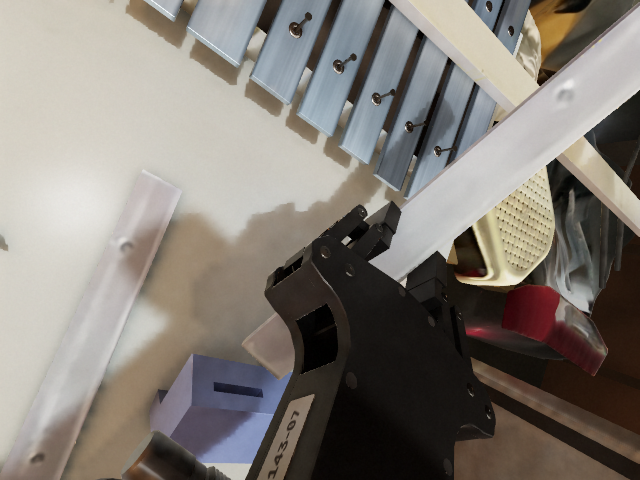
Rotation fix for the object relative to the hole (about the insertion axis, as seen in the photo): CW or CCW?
CCW

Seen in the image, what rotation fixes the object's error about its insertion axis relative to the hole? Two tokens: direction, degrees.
anticlockwise 23

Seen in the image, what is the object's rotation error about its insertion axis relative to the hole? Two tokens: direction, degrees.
clockwise 23

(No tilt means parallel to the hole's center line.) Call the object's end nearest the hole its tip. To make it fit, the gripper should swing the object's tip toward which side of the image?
Right

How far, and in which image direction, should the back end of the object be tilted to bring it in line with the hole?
13° to the left

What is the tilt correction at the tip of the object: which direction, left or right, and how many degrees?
Right, 13°
